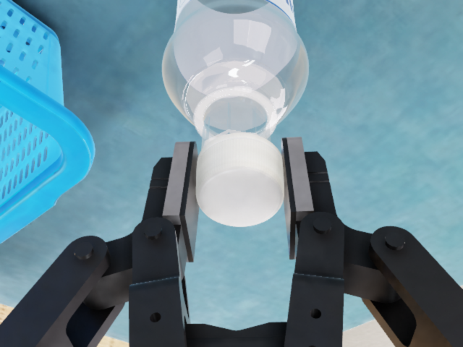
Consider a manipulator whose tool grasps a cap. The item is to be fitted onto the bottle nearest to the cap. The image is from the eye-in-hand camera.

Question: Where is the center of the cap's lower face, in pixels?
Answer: (240, 166)
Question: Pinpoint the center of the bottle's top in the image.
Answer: (235, 154)
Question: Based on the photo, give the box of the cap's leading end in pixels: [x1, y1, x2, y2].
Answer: [196, 131, 283, 196]
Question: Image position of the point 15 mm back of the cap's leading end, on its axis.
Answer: (239, 195)
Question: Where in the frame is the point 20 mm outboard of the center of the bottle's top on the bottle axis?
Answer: (235, 199)
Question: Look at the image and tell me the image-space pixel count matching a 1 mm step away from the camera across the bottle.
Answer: 1.9
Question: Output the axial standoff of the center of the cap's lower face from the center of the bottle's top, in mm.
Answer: 3 mm
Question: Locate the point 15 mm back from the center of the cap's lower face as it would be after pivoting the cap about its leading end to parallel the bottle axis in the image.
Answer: (240, 199)
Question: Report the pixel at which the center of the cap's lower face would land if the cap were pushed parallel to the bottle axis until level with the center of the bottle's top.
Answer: (240, 159)
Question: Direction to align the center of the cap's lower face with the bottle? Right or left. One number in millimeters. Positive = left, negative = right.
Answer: 2
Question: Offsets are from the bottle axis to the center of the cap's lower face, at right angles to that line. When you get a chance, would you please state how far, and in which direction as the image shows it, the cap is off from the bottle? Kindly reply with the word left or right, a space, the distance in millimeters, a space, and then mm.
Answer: right 2 mm
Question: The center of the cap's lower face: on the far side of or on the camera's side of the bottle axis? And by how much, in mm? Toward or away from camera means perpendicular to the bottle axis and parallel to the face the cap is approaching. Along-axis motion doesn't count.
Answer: far side, 3 mm
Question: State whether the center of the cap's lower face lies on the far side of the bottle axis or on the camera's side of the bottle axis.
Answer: far side
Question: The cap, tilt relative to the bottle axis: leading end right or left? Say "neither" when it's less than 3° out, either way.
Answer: neither
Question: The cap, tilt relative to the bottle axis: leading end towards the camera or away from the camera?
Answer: away
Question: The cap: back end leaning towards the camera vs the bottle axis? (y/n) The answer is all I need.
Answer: yes
